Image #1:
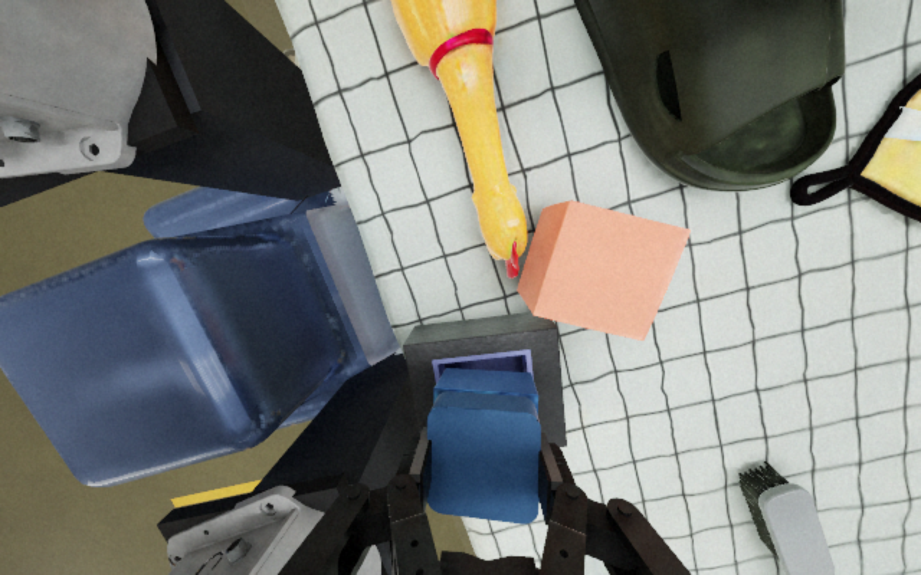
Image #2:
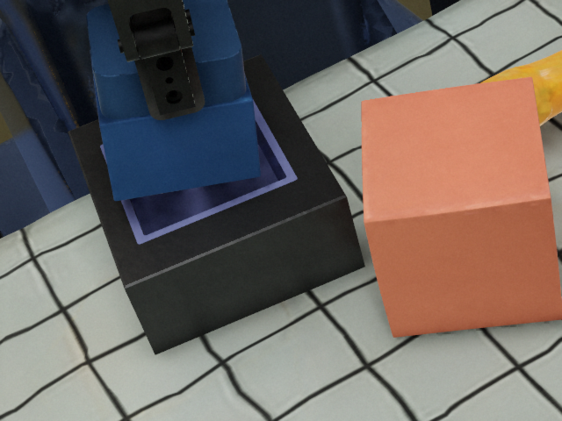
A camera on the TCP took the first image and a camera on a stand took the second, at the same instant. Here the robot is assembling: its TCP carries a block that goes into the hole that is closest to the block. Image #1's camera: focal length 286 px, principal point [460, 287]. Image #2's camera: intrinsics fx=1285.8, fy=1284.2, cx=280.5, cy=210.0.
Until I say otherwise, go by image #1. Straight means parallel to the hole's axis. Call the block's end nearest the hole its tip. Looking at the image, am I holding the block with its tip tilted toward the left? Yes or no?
No
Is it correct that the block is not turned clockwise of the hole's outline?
No
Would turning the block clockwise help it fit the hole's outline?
No.
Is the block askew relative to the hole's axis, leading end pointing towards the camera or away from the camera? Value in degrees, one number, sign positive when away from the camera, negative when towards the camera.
+9.8
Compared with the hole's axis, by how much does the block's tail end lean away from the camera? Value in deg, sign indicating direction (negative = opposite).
-9.8
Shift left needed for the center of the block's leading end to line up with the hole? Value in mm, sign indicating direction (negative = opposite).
0
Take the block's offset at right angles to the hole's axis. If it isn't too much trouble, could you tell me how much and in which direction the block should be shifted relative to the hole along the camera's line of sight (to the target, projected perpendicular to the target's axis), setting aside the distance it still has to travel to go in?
4 mm toward the camera
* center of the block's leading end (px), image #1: [486, 412]
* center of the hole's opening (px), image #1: [486, 399]
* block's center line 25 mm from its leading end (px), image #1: [485, 430]
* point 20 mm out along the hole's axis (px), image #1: [487, 416]
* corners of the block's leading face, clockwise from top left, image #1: [445, 367], [531, 372], [529, 457], [444, 449]
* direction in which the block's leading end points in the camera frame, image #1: [0.14, -0.04, 0.99]
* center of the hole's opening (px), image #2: [194, 161]
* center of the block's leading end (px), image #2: [179, 148]
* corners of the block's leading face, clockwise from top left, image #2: [103, 121], [238, 99], [261, 177], [114, 202]
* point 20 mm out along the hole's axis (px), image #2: [182, 127]
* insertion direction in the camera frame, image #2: [0.22, 0.70, 0.68]
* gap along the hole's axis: 10 mm
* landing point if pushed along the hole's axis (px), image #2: [185, 164]
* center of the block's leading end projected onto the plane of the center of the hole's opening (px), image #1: [486, 404]
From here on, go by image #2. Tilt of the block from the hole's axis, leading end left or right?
left
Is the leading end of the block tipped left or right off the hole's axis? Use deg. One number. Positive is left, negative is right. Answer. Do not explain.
+9.9
